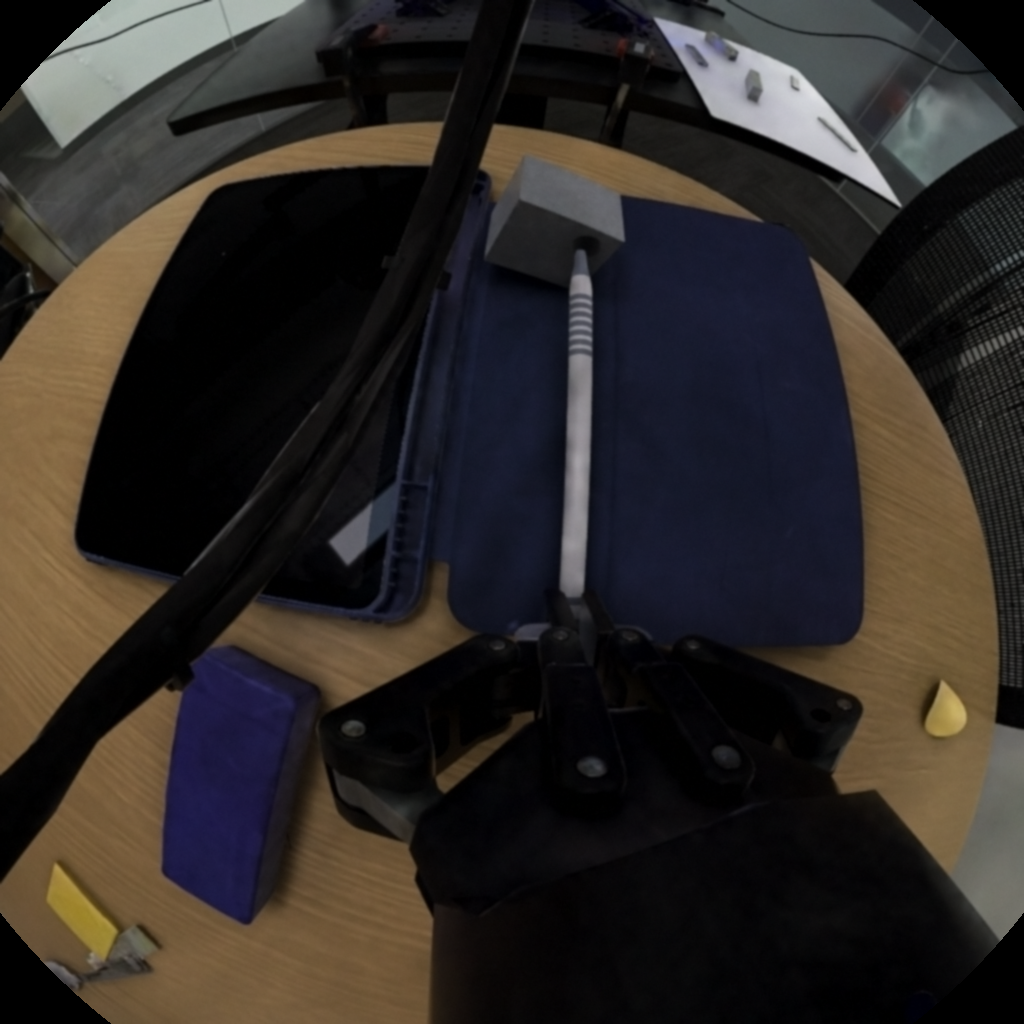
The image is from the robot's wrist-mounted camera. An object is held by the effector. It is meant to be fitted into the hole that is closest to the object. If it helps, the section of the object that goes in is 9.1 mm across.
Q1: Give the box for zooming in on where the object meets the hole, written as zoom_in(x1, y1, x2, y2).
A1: zoom_in(510, 200, 640, 330)
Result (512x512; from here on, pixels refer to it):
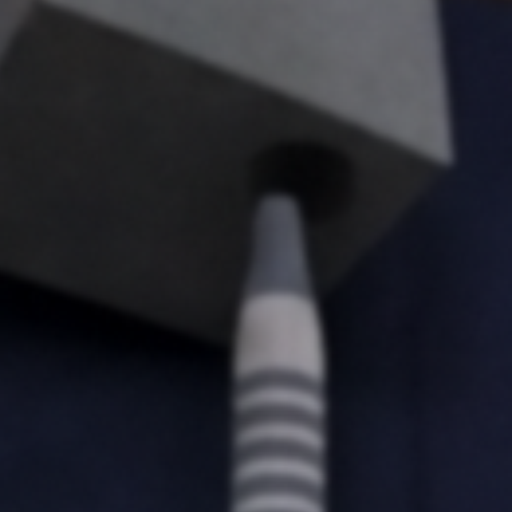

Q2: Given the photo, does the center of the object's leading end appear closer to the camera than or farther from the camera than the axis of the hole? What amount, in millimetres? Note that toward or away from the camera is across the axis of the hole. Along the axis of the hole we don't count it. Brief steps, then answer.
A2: Leading end at (277, 200), hole at (301, 183)
Gap along the axis ≈ 7.6 mm
Pushed straight in, it lands at (277, 154)
Its miss has a component of 28.5 px closer to the camera
Scale that way ≈ 6.18 px/mm
Offset = 28.5 / 6.18 = 4.6 mm
Final answer: Closer, 4.6 mm

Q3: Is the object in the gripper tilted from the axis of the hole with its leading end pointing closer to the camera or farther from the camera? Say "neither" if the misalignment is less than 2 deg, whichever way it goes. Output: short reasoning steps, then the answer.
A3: Leading end at (277, 200)
30 mm back along its center line: (279, 438)
If it were straight, that would be at (277, 409)
The difference has a component of 32.8 px farther from the camera
At about 5.97 px/mm, that's 32.8 / 5.97 = 5.5 mm
Its tail end leans asin(5.5 / 30) = 11° that way, so its leading end points closer to the camera
Final answer: Closer

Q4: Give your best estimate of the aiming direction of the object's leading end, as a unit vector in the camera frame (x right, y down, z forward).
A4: [0.05, -1.00, 0.02]

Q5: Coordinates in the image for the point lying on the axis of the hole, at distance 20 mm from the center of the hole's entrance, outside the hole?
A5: (302, 310)
